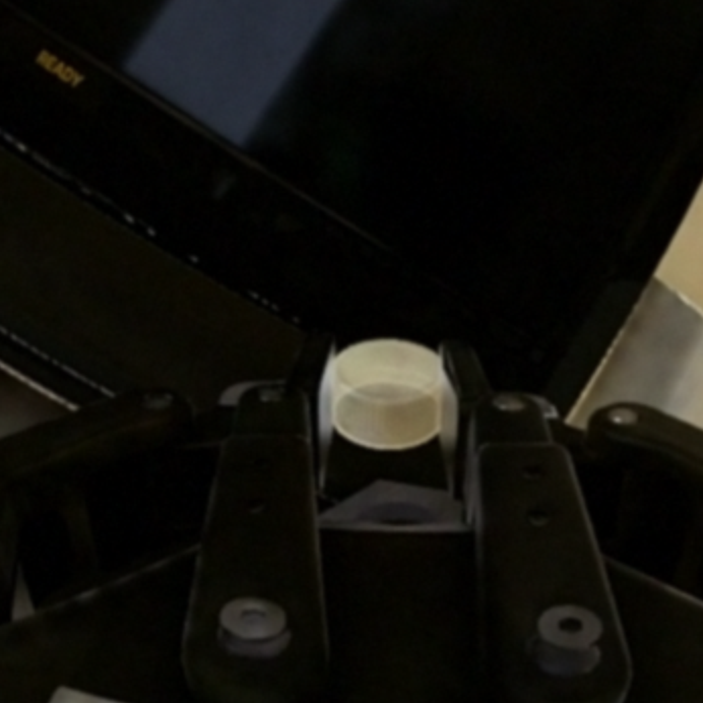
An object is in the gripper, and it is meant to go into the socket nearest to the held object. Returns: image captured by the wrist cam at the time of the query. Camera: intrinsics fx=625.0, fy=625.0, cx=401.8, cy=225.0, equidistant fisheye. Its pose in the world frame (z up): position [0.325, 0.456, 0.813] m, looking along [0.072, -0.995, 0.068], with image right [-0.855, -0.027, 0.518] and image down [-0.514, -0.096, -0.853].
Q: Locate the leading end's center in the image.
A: (387, 413)
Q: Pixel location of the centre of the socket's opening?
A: (395, 535)
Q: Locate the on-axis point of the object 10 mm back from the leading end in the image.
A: (389, 377)
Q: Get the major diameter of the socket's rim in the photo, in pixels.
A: 100 px
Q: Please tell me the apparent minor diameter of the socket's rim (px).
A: 70 px
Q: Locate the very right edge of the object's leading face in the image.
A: (444, 412)
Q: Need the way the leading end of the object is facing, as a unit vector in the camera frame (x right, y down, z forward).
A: [-0.04, 0.94, 0.34]
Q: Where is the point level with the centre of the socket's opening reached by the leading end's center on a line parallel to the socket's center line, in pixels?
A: (399, 552)
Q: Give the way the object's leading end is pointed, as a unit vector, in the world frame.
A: [-0.43, -0.43, -0.80]
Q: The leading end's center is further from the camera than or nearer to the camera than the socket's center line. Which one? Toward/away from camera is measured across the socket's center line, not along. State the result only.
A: Nearer
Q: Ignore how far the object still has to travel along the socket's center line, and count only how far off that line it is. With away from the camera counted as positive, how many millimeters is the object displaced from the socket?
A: -6.9 mm
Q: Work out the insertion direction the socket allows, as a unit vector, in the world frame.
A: [-0.51, -0.41, -0.76]
